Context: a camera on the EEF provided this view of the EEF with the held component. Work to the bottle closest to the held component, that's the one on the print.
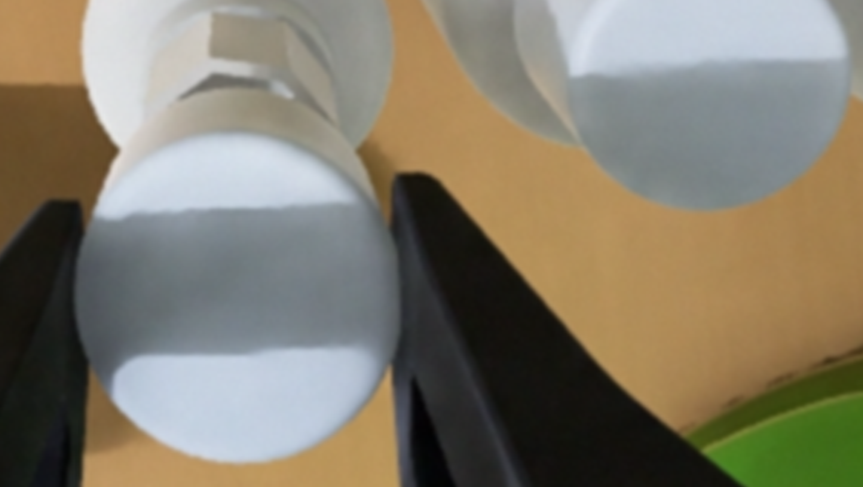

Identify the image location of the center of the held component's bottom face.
(238, 227)
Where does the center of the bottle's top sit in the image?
(238, 155)
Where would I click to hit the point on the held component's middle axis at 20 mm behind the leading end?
(237, 289)
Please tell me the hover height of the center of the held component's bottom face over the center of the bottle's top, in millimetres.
8.8 mm
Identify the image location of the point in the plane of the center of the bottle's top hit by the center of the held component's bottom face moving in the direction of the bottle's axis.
(237, 185)
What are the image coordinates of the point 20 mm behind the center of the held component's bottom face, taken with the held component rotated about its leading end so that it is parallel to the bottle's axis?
(239, 347)
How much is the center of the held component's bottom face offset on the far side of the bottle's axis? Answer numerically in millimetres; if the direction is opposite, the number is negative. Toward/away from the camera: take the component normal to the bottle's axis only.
3.0
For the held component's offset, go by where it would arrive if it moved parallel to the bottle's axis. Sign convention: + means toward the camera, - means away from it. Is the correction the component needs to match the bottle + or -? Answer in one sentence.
The correction is +.
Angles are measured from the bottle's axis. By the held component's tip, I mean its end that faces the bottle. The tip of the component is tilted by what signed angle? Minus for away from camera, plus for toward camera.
-13°
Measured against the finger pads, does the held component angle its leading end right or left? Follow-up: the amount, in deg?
0 degrees
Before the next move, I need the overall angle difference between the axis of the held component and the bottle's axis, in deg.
13 degrees
